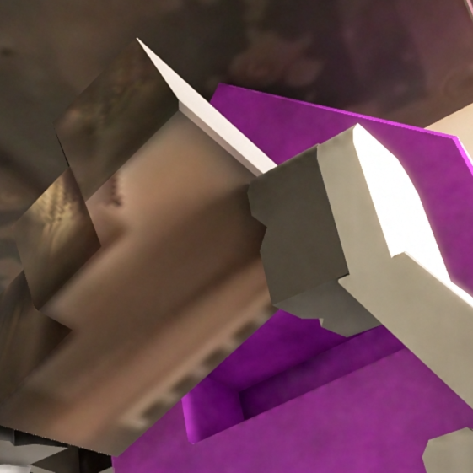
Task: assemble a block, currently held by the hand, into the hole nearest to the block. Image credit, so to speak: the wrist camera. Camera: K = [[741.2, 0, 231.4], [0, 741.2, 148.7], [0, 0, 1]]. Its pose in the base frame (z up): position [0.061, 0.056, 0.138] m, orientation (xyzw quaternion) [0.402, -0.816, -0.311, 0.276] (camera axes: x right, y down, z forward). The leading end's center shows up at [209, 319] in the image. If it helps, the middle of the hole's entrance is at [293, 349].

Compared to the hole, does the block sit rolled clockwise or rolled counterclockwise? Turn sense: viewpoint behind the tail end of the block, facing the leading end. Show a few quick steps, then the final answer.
Across its leading end, its midline runs from [103, 418] to [322, 215]
Matched to the hole, that would run from [96, 382] to [340, 247]
So it's rolled about 16° counterclockwise
Answer: counterclockwise
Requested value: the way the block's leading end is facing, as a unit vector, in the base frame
[-1.00, -0.06, 0.02]
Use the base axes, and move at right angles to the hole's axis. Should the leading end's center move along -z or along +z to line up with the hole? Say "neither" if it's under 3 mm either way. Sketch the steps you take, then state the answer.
Move toward the bottom of the picture ≈ -3.1 mm, along [0.00, 0.77, 0.63]
Move to the far side ≈ 0.6 mm, along [0.00, 0.63, -0.77]
z: -3.1 × 0.63 + 0.6 × -0.77 = -2.4 mm
Answer: neither
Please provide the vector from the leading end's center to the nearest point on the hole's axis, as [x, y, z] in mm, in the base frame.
[0.0, -2.0, -2.4]
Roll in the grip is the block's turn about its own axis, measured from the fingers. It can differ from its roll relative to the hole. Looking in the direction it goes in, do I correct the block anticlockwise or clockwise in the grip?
clockwise
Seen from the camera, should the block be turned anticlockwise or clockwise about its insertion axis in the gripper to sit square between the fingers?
Clockwise
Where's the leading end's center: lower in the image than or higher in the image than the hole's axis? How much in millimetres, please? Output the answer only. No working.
lower, 3.1 mm
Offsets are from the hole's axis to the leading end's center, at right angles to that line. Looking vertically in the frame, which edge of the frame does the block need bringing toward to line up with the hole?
The top edge
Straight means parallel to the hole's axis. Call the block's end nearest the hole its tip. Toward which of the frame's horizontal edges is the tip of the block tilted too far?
Toward the top edge
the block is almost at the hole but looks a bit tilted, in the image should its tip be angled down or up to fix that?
its tip should be angled down.
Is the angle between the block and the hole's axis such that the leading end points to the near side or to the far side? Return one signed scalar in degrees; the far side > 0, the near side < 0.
-3
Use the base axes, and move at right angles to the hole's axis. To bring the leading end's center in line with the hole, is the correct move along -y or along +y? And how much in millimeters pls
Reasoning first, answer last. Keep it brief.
Move toward the bottom of the picture ≈ -3.1 mm, along [0.00, 0.77, 0.63]
Move to the far side ≈ 0.6 mm, along [0.00, 0.63, -0.77]
y: -3.1 × 0.77 + 0.6 × 0.63 = -2.0 mm
Answer: -y, 2.0 mm
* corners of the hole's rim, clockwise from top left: [175, 361], [399, 249], [435, 334], [189, 446]
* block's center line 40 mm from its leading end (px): [12, 215]
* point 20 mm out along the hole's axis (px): [236, 313]
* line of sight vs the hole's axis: 33°
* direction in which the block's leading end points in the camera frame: [0.58, 0.47, 0.67]
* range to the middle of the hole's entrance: 14.1 cm
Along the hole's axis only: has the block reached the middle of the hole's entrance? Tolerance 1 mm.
no
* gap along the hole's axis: 25.7 mm
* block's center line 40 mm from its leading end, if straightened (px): [26, 211]
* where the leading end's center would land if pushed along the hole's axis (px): [287, 365]
